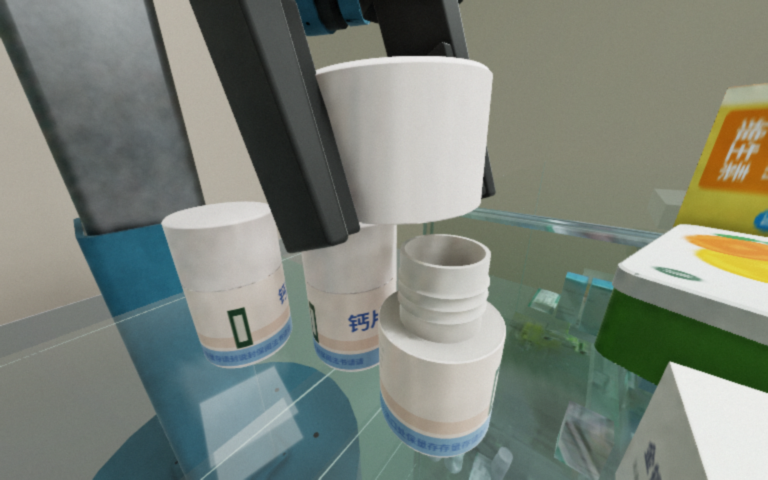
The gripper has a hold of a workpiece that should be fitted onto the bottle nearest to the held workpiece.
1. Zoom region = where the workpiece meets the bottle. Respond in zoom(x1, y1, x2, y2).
zoom(260, 30, 600, 370)
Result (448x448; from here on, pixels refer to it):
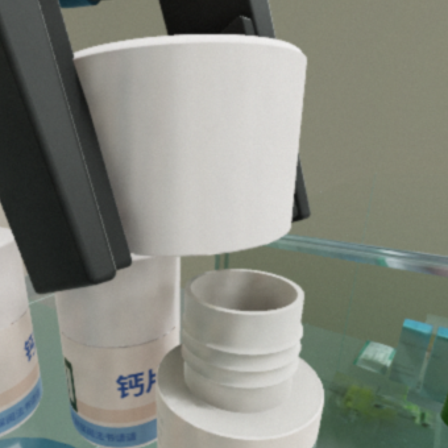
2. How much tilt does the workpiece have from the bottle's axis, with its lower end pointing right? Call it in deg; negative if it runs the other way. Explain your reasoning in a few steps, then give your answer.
Lower end at [180, 224]
20 mm back along its center line: [177, 110]
If it were straight, that would be at [181, 110]
The difference has a component of 2.8 px left
At about 5.74 px/mm, that's 2.8 / 5.74 = 0.5 mm
Its upper end leans asin(0.5 / 20) = 1° that way, so its lower end points right
Answer: +1
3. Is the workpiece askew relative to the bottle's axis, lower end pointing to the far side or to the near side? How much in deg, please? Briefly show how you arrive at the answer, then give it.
If it were straight, the workpiece would be seen about 78° from end-on
It's seen about 77° from end-on
Its upper end leans 78 - 77 = 1° to the near side, so its lower end points to the far side
Answer: 1° to the far side
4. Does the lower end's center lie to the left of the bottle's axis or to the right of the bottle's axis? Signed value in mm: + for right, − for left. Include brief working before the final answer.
Lower end at [180, 224], bottle at [242, 288]
Gap along the axis ≈ 16.0 mm
Pushed straight on, it lands at [180, 299]
Its miss has a component of 62.0 px left
Scale that way ≈ 4.63 px/mm
Offset = 62.0 / 4.63 = 13.4 mm
Answer: -13.4
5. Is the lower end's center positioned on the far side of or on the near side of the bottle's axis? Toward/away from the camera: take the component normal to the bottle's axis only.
Near side
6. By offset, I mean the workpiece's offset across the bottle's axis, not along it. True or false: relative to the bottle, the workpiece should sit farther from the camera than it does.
True
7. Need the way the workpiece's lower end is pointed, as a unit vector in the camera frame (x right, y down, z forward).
[0.04, 0.93, 0.37]
